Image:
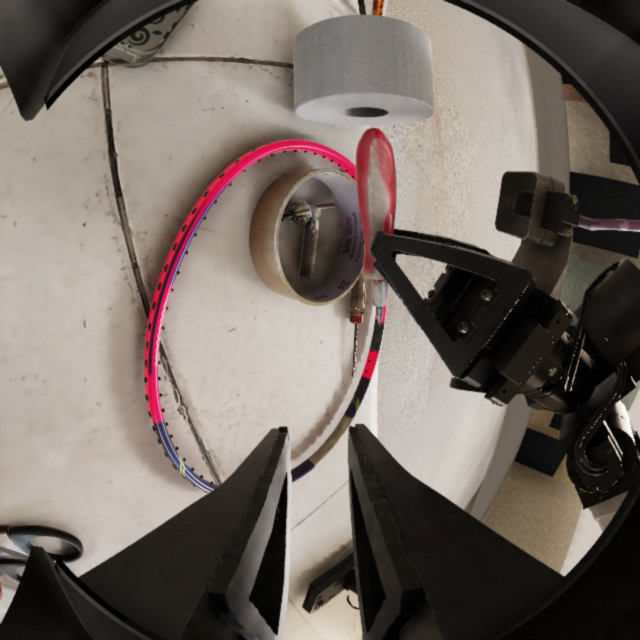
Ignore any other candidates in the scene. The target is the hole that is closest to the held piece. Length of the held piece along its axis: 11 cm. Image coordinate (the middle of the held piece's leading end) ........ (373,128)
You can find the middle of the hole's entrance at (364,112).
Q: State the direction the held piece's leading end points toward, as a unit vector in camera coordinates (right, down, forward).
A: [-0.07, -0.91, -0.40]
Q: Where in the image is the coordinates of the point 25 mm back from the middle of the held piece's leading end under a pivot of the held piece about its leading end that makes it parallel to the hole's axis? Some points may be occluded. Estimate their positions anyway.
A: (373,175)
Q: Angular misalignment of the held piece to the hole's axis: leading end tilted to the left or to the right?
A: Left
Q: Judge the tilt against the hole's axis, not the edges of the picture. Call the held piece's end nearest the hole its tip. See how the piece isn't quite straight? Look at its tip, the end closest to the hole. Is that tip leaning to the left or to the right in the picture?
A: Left
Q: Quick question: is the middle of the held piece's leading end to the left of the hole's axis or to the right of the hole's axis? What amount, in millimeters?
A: 4.0 mm right
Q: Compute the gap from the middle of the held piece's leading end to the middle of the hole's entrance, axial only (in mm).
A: 12.3
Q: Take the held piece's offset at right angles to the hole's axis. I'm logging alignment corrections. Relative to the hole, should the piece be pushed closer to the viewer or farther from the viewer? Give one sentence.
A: It should be pushed farther from the viewer.
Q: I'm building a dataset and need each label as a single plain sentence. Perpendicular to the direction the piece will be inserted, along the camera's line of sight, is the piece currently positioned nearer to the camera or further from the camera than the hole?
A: It is positioned nearer to the camera.
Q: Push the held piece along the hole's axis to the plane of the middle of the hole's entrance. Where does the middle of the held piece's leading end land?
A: (372,106)
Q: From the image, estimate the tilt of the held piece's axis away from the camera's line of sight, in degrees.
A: 80.4
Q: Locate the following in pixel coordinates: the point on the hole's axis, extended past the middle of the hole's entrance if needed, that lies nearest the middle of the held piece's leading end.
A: (365,133)
